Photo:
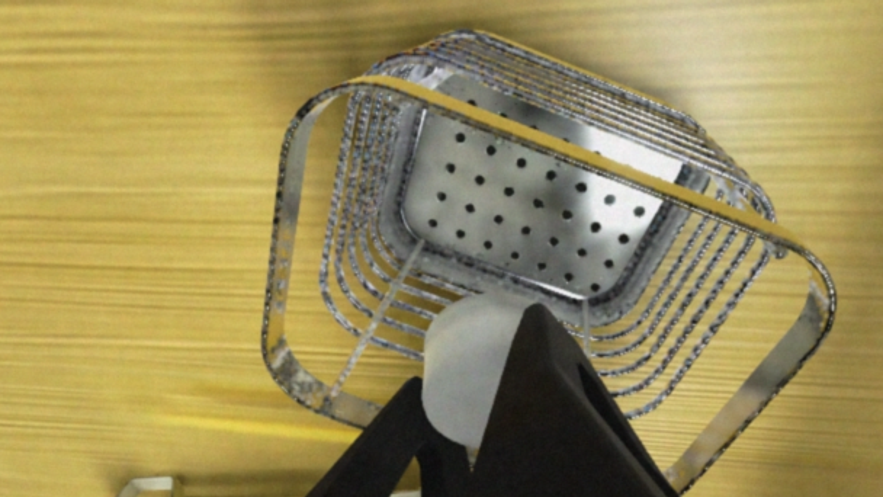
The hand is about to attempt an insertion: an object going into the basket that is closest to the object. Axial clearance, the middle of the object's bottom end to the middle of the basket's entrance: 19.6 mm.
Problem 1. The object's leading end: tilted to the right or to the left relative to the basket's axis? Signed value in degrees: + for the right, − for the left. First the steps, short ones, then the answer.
Leading end at [493, 347]
10 mm back along its center line: [494, 378]
If it were straight, that would be at [487, 375]
The difference has a component of 7.5 px to the right
At about 4.71 px/mm, that's 7.5 / 4.71 = 1.6 mm
Its back end leans asin(1.6 / 10) = 9° that way, so its leading end points to the left
So: -9
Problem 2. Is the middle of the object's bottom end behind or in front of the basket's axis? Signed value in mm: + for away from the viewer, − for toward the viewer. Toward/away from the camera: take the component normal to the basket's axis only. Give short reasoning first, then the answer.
Leading end at [493, 347], basket at [525, 272]
Gap along the axis ≈ 19.6 mm
Pushed straight in, it lands at [502, 302]
Its miss has a component of 34.0 px away from the viewer
Scale that way ≈ 3.4 px/mm
Offset = 34.0 / 3.4 = 10.0 mm
So: 10.0
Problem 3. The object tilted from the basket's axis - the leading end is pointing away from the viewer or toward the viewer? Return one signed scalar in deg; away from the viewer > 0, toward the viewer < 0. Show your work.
If it were straight, the object would be seen about 37° from end-on
It's seen about 41° from end-on
Its back end leans 41 - 37 = 4° away from the viewer, so its leading end points toward the viewer
So: -4
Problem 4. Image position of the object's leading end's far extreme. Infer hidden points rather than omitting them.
[485, 394]
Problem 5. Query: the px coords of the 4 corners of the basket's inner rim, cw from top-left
[365, 38], [801, 208], [635, 432], [317, 320]
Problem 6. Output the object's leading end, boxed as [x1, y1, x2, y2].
[424, 290, 562, 395]
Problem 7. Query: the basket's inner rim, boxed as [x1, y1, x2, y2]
[317, 38, 801, 432]
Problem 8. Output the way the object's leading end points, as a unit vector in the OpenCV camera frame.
[-0.01, -0.61, 0.79]
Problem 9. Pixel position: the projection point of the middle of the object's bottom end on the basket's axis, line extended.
[519, 314]
